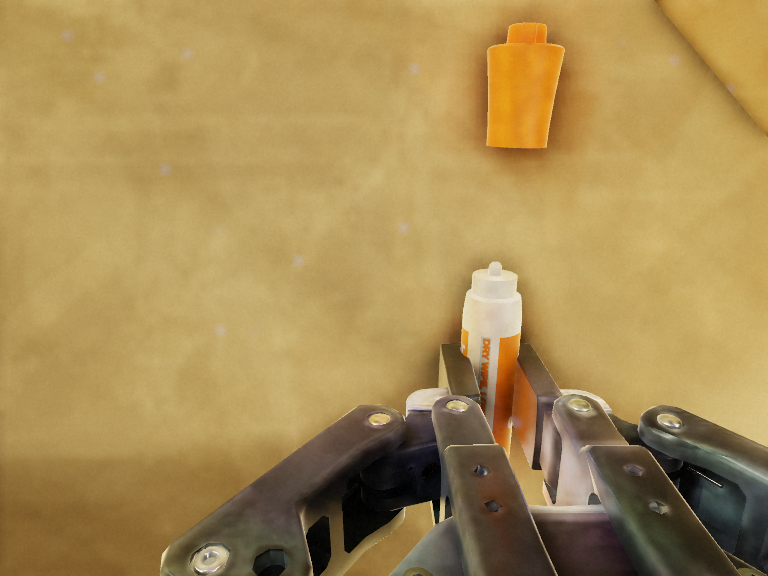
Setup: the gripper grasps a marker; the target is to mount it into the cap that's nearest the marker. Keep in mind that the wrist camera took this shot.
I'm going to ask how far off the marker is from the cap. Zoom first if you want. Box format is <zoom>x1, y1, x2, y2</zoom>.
<zoom>340, 30, 660, 350</zoom>
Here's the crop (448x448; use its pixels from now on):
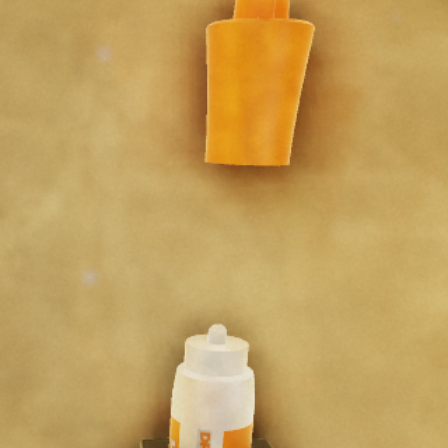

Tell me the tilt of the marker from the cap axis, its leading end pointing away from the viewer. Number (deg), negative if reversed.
1

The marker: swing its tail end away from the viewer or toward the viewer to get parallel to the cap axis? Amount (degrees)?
away, 1°

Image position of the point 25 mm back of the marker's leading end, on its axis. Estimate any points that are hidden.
x=209, y=436

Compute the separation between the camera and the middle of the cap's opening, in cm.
14.7 cm

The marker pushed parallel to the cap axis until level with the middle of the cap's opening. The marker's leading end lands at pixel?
x=233, y=161

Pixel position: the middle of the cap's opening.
x=246, y=162

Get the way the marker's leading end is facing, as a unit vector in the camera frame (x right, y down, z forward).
[0.01, -0.95, -0.31]

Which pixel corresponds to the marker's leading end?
x=218, y=324

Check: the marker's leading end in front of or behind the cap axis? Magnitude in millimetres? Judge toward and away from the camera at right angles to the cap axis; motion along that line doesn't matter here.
Hard to tell from this view: somewhere between 7.0 mm in front and 12.0 mm behind. A closer look or another angle would help.
